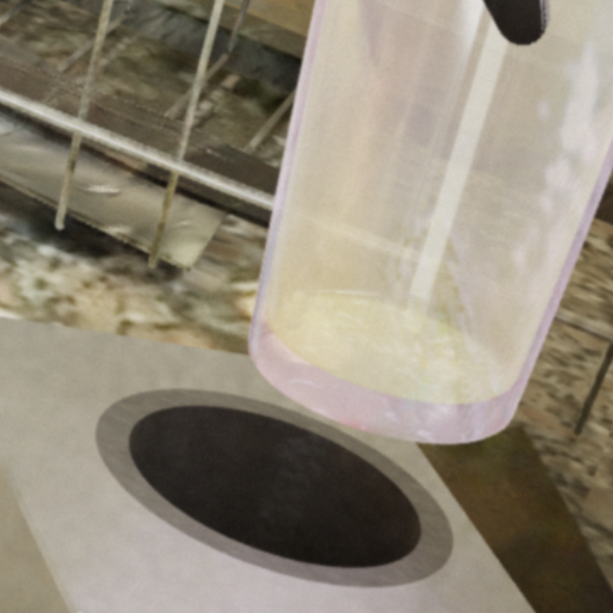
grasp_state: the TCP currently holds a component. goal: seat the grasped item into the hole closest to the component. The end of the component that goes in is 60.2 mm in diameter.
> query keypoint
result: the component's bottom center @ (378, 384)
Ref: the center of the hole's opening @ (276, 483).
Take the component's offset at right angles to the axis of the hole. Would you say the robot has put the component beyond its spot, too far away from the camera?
Yes
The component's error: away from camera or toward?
Away from the camera.
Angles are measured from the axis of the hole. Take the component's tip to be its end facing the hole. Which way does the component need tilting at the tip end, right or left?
Left
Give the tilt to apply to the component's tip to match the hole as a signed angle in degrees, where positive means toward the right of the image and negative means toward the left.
-4°
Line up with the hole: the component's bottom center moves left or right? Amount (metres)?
left, 0.0122 m
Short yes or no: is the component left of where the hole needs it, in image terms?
No
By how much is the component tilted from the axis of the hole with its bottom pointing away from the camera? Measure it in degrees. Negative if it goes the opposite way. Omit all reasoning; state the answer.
0
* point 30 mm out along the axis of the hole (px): (324, 354)
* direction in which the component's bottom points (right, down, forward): [-0.26, 0.90, 0.34]
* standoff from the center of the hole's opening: 0.0251 m
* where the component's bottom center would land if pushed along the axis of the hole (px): (337, 490)
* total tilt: 4 degrees
